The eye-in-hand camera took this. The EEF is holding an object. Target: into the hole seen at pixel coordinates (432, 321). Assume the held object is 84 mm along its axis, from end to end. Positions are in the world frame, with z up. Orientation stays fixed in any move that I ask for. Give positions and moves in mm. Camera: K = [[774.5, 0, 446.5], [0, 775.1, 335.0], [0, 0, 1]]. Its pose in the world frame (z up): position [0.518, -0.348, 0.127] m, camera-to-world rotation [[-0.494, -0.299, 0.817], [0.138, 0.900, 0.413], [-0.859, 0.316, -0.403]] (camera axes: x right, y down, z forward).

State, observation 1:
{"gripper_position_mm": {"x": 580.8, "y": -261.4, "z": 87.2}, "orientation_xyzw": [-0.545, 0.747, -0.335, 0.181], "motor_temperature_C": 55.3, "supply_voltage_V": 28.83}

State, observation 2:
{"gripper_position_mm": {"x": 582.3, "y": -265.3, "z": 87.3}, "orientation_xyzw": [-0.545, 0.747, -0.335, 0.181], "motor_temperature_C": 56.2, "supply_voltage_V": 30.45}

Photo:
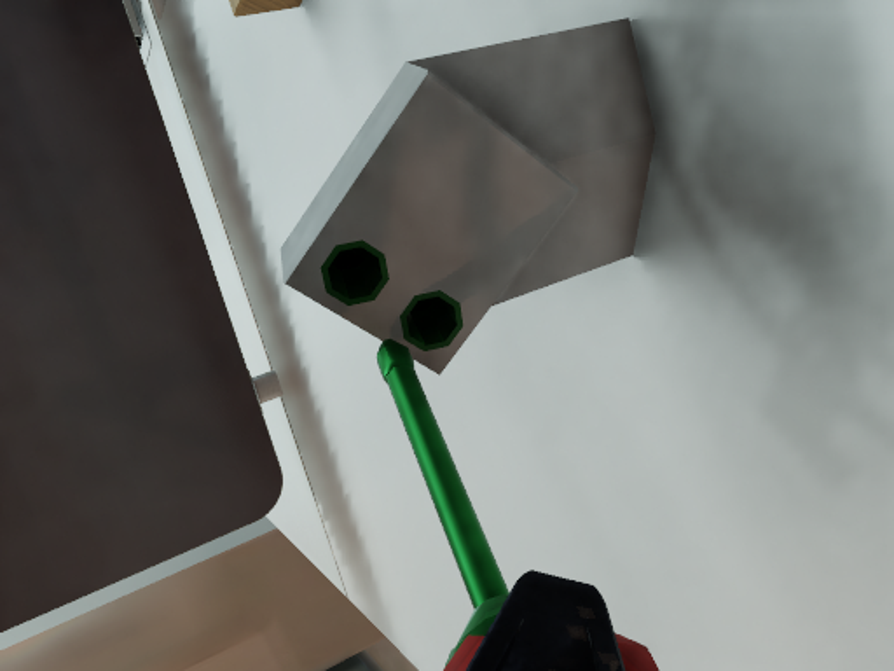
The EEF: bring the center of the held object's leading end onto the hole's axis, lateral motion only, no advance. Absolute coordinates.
{"x": 579.6, "y": -266.9, "z": 78.5}
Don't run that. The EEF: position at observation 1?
{"x": 580.8, "y": -261.4, "z": 87.2}
